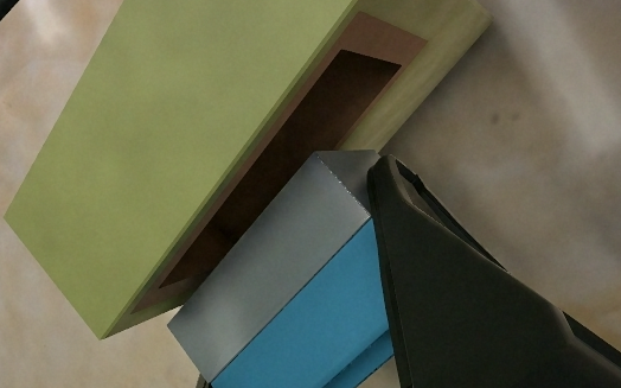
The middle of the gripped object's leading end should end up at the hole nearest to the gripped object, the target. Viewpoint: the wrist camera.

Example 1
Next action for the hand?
Swing the gripped object's back end 3 deg right and 2 deg away from the camera, pivoting on its leading end. Move the gripped object 12.1 mm right and 21.7 mm towards the camera. Then slide it straight in.

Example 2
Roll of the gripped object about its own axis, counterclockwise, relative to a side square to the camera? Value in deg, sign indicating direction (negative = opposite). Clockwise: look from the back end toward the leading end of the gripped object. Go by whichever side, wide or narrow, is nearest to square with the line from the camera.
+31

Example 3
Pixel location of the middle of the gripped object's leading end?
(269, 236)

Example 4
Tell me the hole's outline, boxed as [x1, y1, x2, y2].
[157, 48, 402, 289]

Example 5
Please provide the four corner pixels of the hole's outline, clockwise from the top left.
(341, 48), (402, 65), (243, 257), (157, 289)

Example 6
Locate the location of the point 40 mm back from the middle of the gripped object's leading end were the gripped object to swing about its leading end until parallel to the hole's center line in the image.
(375, 353)

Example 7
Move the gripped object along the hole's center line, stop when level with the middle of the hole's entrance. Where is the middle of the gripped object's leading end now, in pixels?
(262, 228)
